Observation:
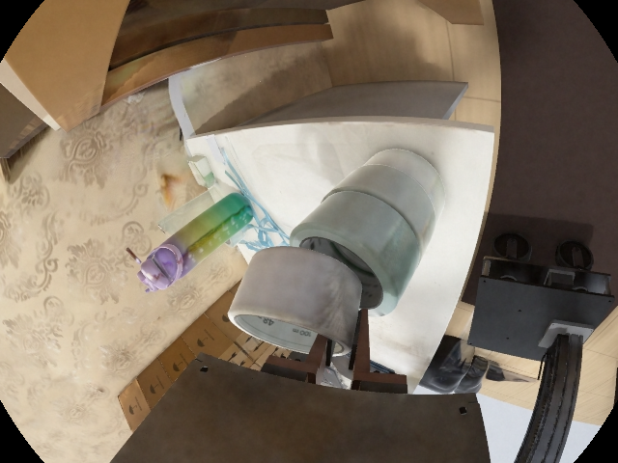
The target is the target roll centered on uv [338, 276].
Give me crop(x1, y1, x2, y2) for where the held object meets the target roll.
crop(280, 140, 530, 390)
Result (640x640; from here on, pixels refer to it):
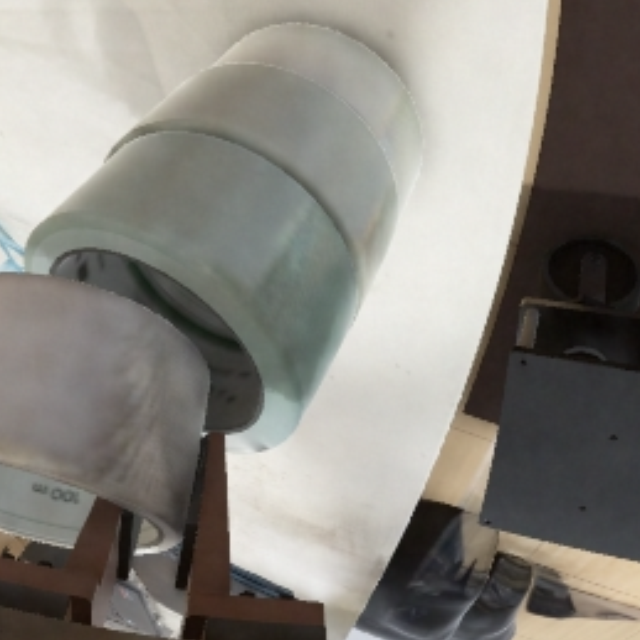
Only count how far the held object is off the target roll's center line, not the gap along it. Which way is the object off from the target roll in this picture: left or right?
left
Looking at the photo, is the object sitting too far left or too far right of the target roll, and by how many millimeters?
Too far left, 18.1 mm
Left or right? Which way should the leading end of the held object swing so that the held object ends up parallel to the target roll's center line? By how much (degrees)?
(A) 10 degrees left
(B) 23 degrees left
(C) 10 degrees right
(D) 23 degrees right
D
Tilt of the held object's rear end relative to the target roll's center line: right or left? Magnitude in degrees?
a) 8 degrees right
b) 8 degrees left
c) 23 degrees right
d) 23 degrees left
c
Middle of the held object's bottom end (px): (63,360)
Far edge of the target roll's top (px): (103,394)
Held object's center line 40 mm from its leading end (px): (27,481)
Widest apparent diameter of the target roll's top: 329 px
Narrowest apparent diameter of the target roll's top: 161 px
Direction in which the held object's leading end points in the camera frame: [0.24, -0.75, 0.62]
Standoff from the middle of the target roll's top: 19.8 mm
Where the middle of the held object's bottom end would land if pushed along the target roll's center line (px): (101,317)
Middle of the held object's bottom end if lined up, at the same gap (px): (111,395)
